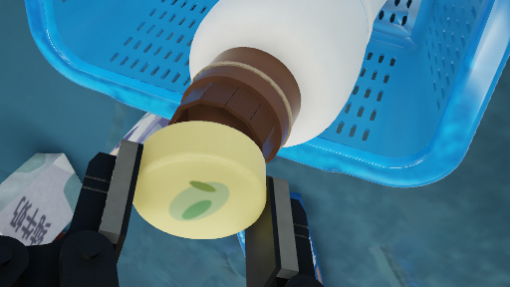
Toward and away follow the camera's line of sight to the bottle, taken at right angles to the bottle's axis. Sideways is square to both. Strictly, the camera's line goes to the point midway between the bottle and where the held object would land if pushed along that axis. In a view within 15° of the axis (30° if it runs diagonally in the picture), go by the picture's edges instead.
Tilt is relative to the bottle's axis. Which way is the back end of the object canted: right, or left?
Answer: It's canted right.

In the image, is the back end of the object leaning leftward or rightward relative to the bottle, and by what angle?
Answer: Rightward, 22°

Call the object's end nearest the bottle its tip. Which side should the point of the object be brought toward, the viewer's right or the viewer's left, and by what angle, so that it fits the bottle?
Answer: The viewer's right, 22°
